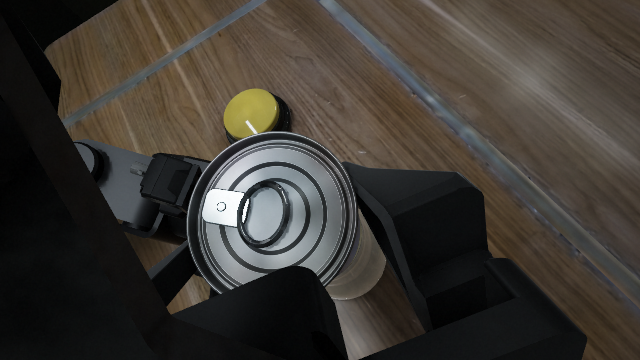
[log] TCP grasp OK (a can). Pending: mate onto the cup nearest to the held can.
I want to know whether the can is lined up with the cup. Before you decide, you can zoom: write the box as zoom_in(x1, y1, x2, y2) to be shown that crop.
zoom_in(200, 140, 380, 320)
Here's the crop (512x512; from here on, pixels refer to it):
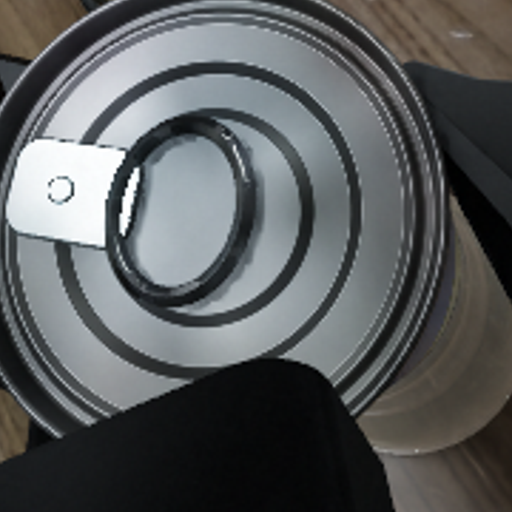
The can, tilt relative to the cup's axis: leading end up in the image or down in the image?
up
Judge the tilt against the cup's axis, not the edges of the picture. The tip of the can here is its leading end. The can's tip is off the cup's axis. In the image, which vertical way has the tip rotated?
Up
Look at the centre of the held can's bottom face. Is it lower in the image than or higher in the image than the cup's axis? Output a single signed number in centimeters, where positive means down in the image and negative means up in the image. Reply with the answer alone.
-0.17
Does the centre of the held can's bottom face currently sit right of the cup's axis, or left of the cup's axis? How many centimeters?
left, 0.22 cm
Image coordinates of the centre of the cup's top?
(344, 273)
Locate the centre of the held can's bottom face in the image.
(330, 262)
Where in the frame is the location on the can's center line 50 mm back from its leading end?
(284, 244)
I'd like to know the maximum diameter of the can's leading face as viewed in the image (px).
264 px
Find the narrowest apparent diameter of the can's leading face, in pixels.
255 px
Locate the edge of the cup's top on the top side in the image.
(344, 161)
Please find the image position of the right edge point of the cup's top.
(462, 269)
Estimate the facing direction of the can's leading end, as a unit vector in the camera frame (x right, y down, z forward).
[0.16, 0.24, 0.96]
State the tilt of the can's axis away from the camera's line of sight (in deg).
11°
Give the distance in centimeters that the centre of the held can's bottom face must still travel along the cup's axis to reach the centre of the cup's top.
Can't tell exactly when looking along the axis: probably 0.00 to 2.00 cm. A side view would help.
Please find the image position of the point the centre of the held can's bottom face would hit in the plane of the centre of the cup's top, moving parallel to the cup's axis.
(335, 267)
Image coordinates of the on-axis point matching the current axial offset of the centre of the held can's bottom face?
(338, 269)
